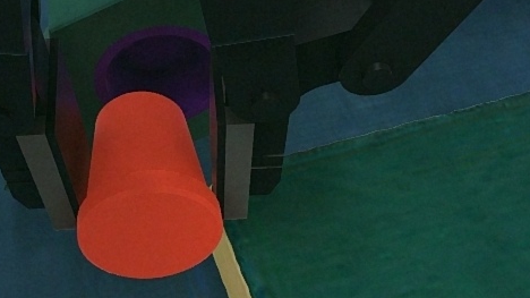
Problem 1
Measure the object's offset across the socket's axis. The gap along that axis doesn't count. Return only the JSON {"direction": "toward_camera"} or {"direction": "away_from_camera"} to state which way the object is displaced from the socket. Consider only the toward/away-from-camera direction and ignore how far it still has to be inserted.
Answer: {"direction": "toward_camera"}

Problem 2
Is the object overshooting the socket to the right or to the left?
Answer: left

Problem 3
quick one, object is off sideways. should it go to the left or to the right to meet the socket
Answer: to the right

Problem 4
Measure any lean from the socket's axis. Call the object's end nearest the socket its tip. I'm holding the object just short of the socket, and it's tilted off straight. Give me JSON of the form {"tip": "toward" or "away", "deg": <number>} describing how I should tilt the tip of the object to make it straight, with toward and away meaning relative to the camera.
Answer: {"tip": "toward", "deg": 5}
